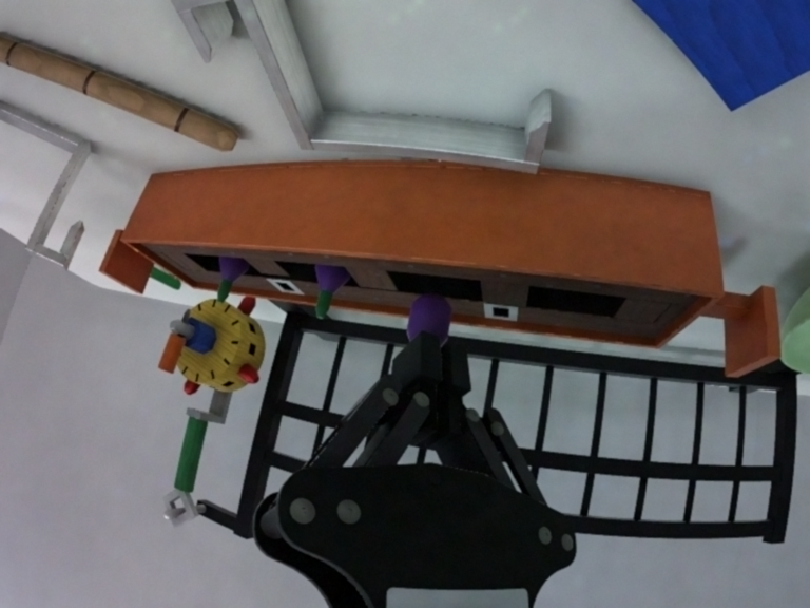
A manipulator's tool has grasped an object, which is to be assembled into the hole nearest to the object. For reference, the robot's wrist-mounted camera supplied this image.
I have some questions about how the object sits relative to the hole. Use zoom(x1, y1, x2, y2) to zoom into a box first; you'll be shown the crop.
zoom(380, 210, 550, 380)
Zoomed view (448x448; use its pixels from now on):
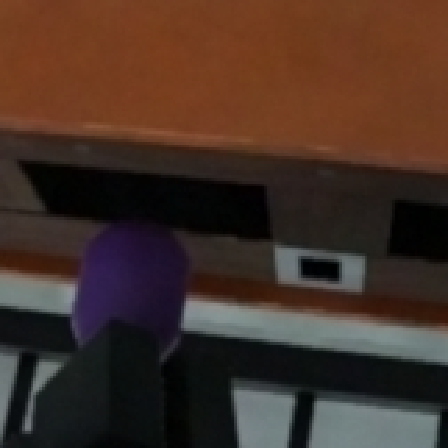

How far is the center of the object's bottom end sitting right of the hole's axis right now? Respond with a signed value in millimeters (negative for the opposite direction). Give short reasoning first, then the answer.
Leading end at (142, 236), hole at (146, 202)
Gap along the axis ≈ 6.4 mm
Pushed straight in, it lands at (150, 195)
Its miss has a component of 3.1 px right
Scale that way ≈ 6.9 px/mm
Offset = 3.1 / 6.9 = 0.4 mm
So: 0.4

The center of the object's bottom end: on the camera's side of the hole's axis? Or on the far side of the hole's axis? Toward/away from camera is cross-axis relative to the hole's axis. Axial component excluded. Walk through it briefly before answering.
Leading end at (142, 236), hole at (146, 202)
Gap along the axis ≈ 6.4 mm
Pushed straight in, it lands at (150, 195)
Its miss has a component of 7.9 px towards the camera
Scale that way ≈ 2.56 px/mm
Offset = 7.9 / 2.56 = 3.1 mm
So: camera's side

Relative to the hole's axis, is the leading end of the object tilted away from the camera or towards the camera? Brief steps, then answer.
If it were straight, the object would be seen about 70° from end-on
It's seen about 63° from end-on
Its tail end leans 70 - 63 = 7° towards the camera, so its leading end points away from the camera
So: away

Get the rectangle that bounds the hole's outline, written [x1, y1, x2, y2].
[8, 158, 274, 244]

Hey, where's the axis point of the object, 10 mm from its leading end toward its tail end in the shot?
(130, 300)

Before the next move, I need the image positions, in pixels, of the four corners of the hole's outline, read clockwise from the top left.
(8, 158), (267, 185), (274, 244), (44, 217)

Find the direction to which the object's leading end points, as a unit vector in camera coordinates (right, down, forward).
[0.20, -0.88, 0.43]
